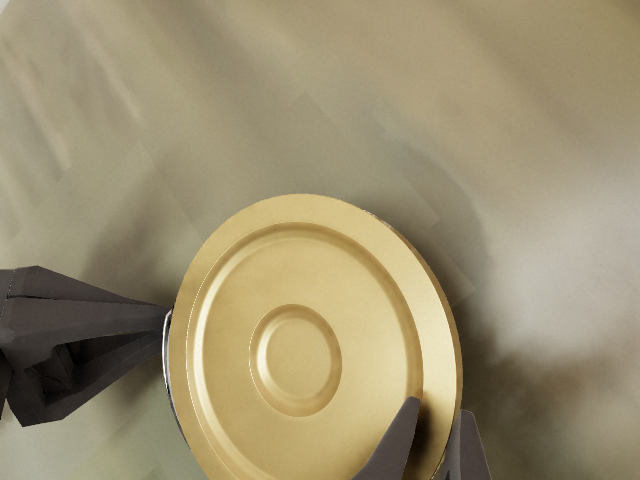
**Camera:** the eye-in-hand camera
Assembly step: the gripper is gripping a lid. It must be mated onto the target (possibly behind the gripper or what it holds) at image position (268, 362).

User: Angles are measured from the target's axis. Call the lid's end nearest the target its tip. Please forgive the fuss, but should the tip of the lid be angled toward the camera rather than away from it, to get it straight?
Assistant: No
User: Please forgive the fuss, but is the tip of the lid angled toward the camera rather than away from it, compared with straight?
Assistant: Yes
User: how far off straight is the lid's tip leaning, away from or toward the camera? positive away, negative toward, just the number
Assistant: -4°
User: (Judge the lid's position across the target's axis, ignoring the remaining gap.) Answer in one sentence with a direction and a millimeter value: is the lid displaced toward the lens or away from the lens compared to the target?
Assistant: It is displaced 19 mm toward the lens.
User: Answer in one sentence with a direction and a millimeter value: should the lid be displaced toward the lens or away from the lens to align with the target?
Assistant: It should be displaced 19 mm away from the lens.
